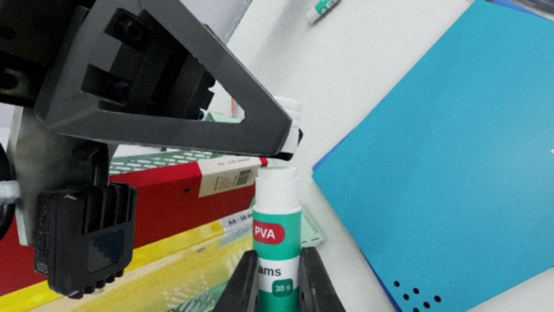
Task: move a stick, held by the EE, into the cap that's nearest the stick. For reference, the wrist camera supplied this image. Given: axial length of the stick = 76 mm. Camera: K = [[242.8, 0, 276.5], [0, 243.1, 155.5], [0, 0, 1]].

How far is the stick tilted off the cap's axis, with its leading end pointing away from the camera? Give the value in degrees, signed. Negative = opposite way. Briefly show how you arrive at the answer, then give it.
Leading end at [277, 167]
50 mm back along its center line: [276, 292]
If it were straight, that would be at [262, 292]
The difference has a component of 0.5 px away from the camera
At about 1.41 px/mm, that's 0.5 / 1.41 = 0.4 mm
Its tail end leans asin(0.4 / 50) = 0° that way
So: 0
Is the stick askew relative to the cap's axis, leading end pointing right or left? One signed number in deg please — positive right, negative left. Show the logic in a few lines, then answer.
Leading end at [277, 167]
50 mm back along its center line: [276, 292]
If it were straight, that would be at [262, 292]
The difference has a component of 14.1 px right
At about 2.5 px/mm, that's 14.1 / 2.5 = 5.6 mm
Its tail end leans asin(5.6 / 50) = 6° that way, so its leading end points left
So: -6
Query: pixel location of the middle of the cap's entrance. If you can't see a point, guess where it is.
[272, 150]
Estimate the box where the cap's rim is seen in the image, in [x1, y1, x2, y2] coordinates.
[250, 148, 293, 153]
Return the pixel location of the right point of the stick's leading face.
[297, 167]
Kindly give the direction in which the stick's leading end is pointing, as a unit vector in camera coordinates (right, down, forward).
[0.01, -1.00, -0.01]
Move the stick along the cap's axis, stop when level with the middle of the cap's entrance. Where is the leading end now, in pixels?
[279, 151]
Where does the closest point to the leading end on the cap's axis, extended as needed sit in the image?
[270, 166]
